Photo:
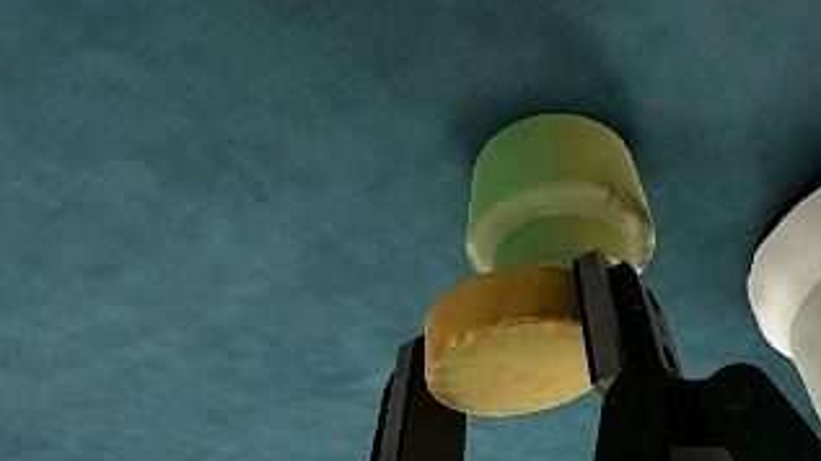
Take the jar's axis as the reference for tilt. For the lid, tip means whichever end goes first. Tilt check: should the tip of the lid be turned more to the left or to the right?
right

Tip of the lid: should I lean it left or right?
Right.

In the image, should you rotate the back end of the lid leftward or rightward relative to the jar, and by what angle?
Leftward, 6°

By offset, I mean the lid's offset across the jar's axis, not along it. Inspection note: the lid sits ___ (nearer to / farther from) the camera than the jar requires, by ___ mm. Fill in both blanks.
Nearer to, 8.2 mm

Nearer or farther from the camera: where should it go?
farther

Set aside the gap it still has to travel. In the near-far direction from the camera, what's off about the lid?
It's too near the camera.

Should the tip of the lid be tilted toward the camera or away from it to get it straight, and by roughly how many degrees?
Away from the camera, 3°

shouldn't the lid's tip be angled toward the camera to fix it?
no

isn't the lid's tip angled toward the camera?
yes

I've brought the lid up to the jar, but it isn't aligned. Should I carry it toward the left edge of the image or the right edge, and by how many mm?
The right edge, 13.9 mm

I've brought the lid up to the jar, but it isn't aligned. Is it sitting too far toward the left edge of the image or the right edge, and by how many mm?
The left edge, 13.9 mm
